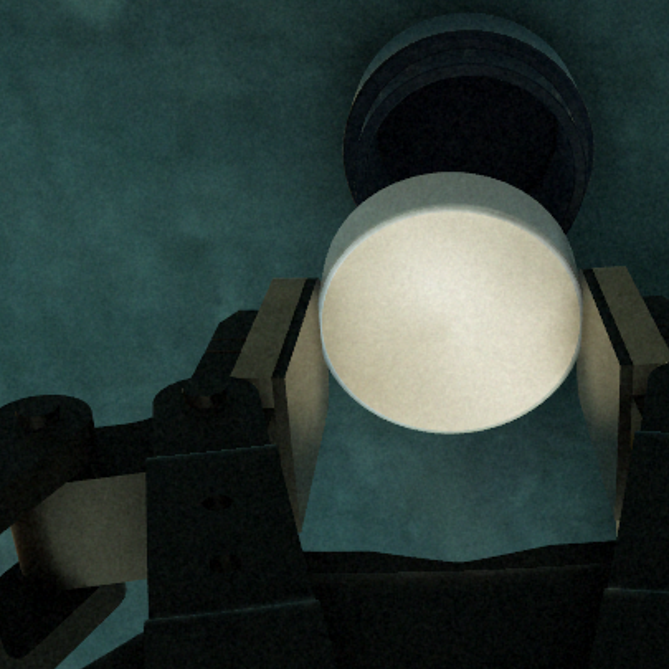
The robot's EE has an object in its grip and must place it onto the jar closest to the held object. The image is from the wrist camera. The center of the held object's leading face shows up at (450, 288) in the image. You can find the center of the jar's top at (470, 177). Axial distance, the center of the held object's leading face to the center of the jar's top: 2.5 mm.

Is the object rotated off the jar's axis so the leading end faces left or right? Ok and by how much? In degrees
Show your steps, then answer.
Leading end at (450, 288)
10 mm back along its center line: (451, 321)
If it were straight, that would be at (450, 316)
The difference has a component of 0.6 px right
At about 6.74 px/mm, that's 0.6 / 6.74 = 0.1 mm
Its rear end leans asin(0.1 / 10) = 1° that way, so its leading end points left
=> Left, 1°

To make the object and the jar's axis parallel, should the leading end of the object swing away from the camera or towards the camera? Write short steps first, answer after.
If it were straight, the object would be seen about 25° from end-on
It's seen about 30° from end-on
Its rear end leans 30 - 25 = 5° away from the camera, so its leading end points towards the camera
=> Away

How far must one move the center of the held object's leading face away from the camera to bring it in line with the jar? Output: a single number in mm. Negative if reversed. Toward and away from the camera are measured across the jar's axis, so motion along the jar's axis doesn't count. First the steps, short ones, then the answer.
Leading end at (450, 288), jar at (470, 177)
Gap along the axis ≈ 2.5 mm
Pushed straight on, it lands at (450, 281)
Its miss has a component of 103.5 px away from the camera
Scale that way ≈ 5.93 px/mm
Offset = 103.5 / 5.93 = 17.5 mm
=> -17.5

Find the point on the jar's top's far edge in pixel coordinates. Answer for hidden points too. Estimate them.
(473, 285)

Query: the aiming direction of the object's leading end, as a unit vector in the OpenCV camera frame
[-0.02, -0.32, 0.95]
